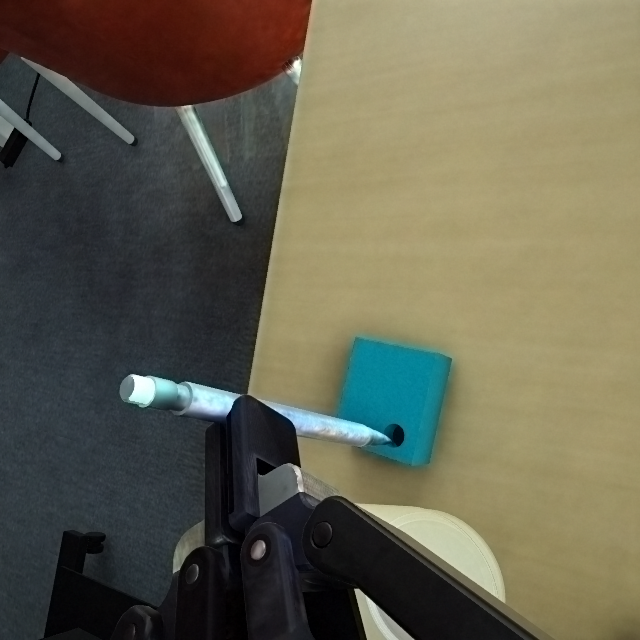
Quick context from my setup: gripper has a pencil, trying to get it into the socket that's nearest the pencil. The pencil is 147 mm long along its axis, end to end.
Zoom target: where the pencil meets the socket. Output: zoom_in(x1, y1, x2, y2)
zoom_in(350, 380, 450, 480)
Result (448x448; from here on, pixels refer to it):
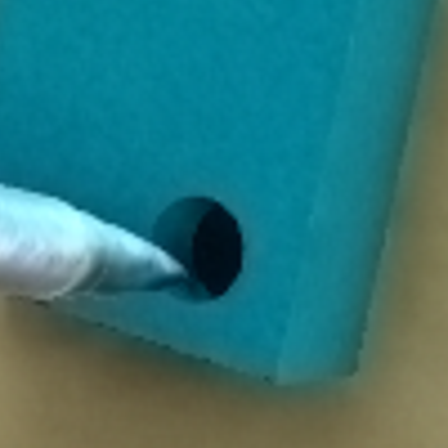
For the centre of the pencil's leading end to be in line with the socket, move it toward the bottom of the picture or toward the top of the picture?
Up
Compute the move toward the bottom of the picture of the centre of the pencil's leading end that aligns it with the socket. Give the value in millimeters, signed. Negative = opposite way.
-2.8
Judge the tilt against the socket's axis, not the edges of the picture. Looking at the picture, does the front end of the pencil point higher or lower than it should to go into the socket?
lower
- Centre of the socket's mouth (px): [195, 249]
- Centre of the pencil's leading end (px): [186, 277]
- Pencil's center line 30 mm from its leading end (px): [49, 245]
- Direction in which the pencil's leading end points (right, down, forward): [0.52, 0.28, 0.81]
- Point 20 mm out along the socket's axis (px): [108, 246]
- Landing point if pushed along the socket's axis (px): [192, 277]
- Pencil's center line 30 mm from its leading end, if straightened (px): [48, 275]
